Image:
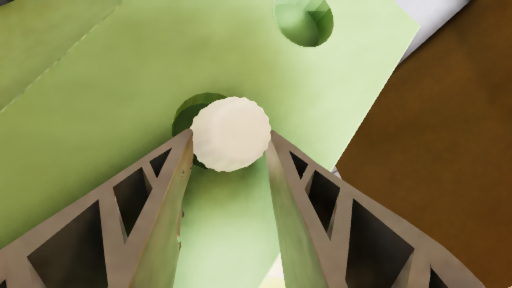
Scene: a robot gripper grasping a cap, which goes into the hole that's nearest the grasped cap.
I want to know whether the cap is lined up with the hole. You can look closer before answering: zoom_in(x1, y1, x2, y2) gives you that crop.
zoom_in(140, 70, 310, 240)
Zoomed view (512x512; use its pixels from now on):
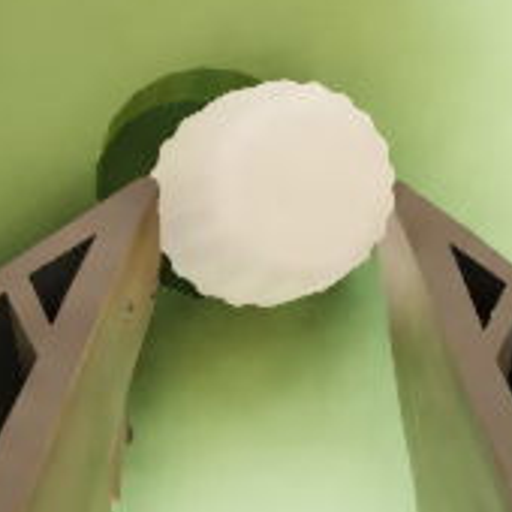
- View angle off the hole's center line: 17 deg
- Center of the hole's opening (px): [217, 181]
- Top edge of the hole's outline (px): [220, 67]
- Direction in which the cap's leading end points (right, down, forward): [-0.31, 0.07, 0.95]
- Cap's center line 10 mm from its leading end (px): [289, 187]
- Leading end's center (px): [254, 201]
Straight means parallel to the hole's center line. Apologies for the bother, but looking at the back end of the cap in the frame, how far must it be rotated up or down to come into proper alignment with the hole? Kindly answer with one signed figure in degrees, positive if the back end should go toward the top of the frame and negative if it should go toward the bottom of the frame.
+6°
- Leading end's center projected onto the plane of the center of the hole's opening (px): [250, 204]
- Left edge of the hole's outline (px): [95, 172]
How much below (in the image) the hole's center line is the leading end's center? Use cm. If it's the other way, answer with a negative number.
+0.2
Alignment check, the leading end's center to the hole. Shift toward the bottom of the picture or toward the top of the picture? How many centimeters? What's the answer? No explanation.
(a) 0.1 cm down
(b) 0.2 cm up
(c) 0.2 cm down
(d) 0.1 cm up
b
